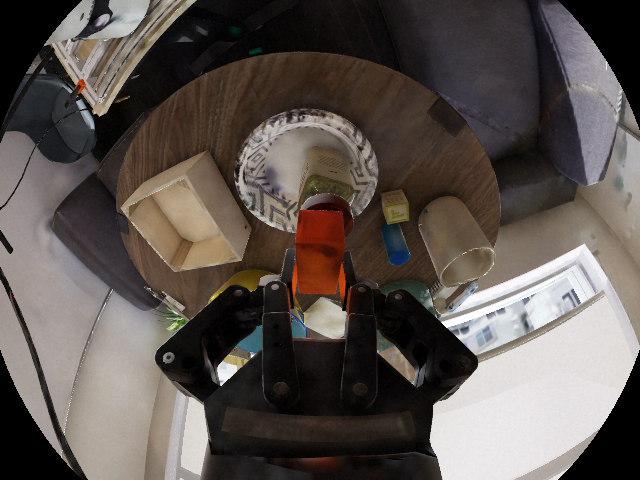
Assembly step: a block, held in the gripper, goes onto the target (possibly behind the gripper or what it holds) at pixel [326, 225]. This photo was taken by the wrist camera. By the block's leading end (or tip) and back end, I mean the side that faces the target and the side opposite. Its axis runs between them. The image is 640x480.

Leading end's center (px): (319, 239)
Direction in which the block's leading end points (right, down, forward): [0.01, -0.75, 0.66]
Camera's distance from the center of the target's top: 18.4 cm
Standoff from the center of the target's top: 16.9 mm
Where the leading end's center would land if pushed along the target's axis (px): (319, 225)
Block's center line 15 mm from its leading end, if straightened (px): (319, 255)

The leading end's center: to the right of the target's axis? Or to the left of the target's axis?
Left

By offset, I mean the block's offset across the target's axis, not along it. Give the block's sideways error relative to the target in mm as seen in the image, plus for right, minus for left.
-5.5 mm

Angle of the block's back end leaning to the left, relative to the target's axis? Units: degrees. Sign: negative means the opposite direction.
1

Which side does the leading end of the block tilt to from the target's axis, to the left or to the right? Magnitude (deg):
1° right

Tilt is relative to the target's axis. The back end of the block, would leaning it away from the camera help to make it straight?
No

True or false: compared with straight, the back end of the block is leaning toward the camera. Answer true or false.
false
